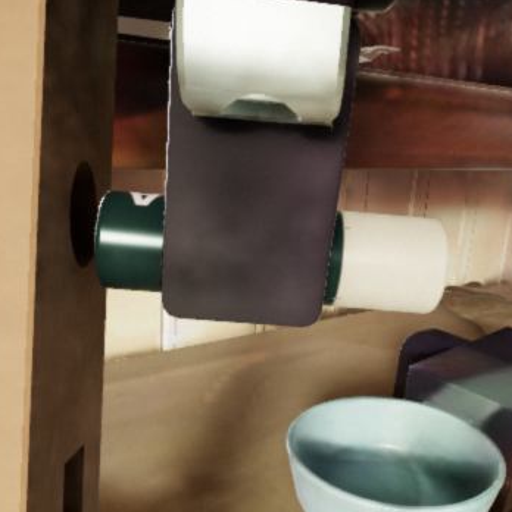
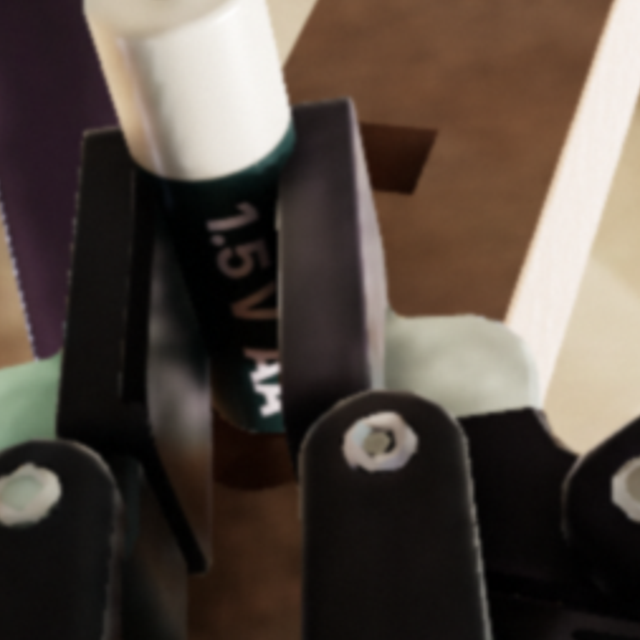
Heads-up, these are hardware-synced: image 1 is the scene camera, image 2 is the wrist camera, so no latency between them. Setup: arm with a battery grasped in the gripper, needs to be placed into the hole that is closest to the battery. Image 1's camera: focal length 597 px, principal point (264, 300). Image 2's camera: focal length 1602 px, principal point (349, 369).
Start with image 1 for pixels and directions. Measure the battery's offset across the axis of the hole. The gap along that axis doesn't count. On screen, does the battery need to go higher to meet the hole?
Yes

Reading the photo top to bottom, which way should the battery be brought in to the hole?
Toward the top

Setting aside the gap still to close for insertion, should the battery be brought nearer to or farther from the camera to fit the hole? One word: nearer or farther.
farther

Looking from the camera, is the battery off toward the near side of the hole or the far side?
Near side

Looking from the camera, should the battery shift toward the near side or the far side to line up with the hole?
Far side

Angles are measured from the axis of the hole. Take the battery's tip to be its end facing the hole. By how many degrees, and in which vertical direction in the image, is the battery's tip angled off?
2.1° up
